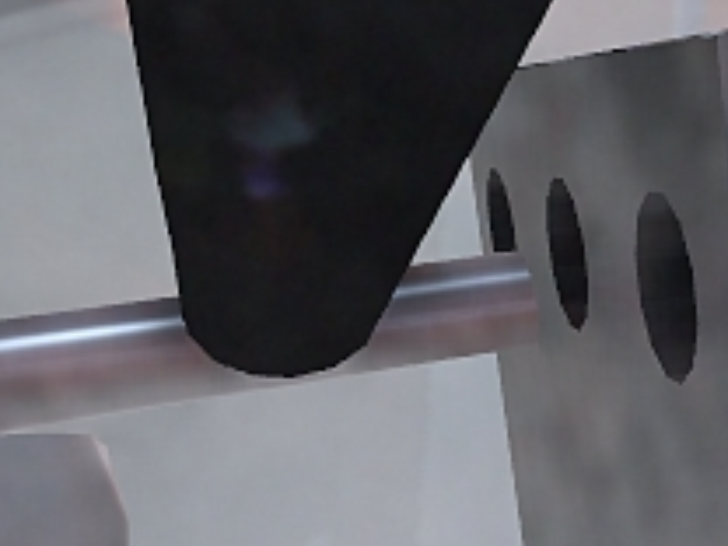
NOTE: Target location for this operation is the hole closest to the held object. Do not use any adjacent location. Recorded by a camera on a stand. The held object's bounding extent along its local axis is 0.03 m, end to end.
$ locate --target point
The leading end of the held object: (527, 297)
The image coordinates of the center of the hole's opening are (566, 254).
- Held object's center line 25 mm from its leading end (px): (27, 372)
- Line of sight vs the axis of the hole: 77°
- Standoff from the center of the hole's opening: 4 mm
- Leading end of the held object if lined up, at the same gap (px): (499, 261)
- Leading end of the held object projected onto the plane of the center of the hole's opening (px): (598, 290)

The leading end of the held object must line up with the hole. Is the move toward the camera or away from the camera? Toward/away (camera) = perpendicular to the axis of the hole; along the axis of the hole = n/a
Away

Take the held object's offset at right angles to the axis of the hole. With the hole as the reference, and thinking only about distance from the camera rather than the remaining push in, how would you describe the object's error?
Closer to the camera than the target

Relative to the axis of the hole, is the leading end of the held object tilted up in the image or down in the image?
Up
